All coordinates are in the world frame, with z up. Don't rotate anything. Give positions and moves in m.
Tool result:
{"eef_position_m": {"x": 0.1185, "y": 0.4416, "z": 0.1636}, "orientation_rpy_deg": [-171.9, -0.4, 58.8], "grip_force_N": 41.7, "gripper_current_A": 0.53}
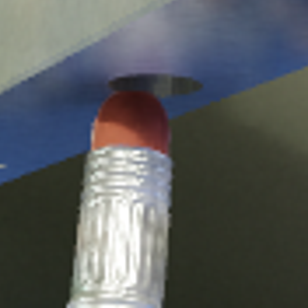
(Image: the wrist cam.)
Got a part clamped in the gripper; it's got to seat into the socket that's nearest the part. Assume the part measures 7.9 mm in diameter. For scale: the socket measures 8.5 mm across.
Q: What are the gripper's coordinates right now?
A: {"x": 0.1185, "y": 0.4416, "z": 0.1636}
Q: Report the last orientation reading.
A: [-171.9, -0.4, 58.8]
